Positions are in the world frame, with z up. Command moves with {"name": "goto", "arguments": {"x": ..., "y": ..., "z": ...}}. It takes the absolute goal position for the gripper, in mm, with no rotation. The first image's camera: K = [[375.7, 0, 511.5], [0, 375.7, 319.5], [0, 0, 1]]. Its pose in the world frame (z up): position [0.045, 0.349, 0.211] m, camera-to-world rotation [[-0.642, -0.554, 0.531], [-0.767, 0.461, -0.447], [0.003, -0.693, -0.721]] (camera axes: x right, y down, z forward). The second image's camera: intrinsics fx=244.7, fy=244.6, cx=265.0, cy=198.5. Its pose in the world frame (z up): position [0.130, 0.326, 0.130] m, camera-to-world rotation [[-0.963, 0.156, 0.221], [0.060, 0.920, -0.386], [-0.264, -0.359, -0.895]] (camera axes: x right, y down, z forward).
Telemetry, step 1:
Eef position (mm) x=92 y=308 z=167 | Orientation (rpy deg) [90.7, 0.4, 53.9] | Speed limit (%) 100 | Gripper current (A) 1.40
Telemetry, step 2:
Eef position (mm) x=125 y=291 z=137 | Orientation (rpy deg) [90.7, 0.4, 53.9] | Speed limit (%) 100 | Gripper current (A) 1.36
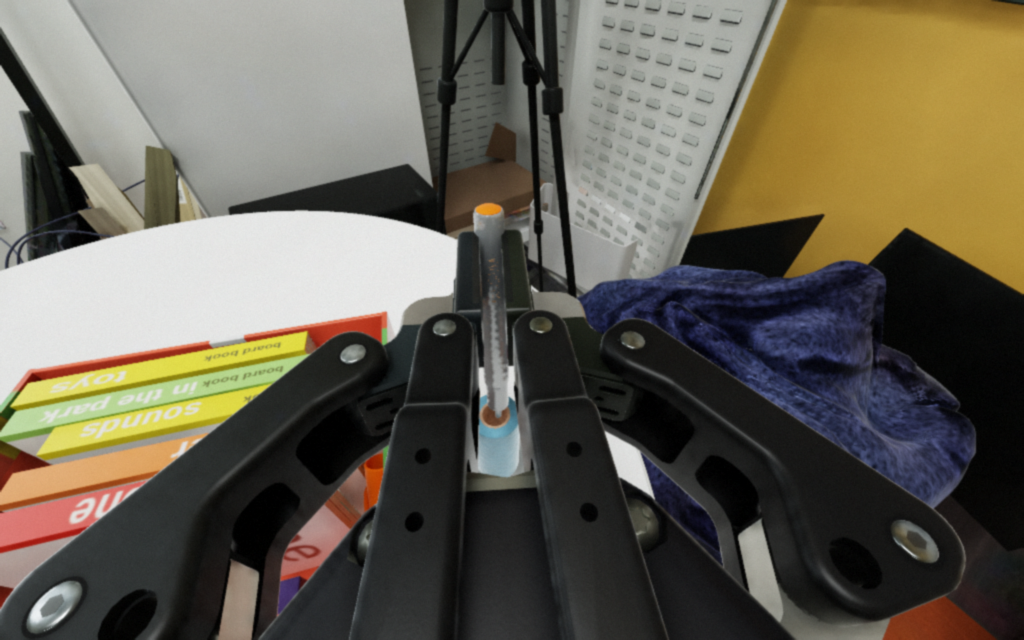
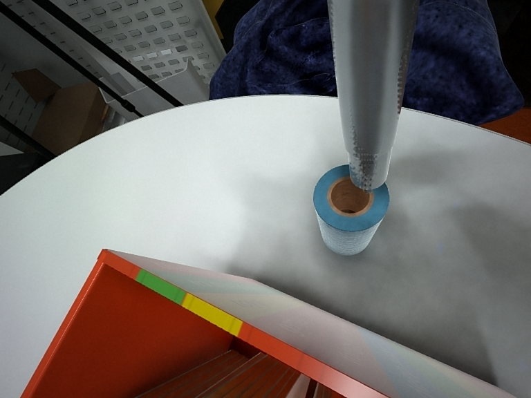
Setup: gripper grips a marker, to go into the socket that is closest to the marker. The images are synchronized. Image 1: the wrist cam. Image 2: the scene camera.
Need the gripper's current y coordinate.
291 mm

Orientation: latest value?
[90.7, 0.4, 53.9]
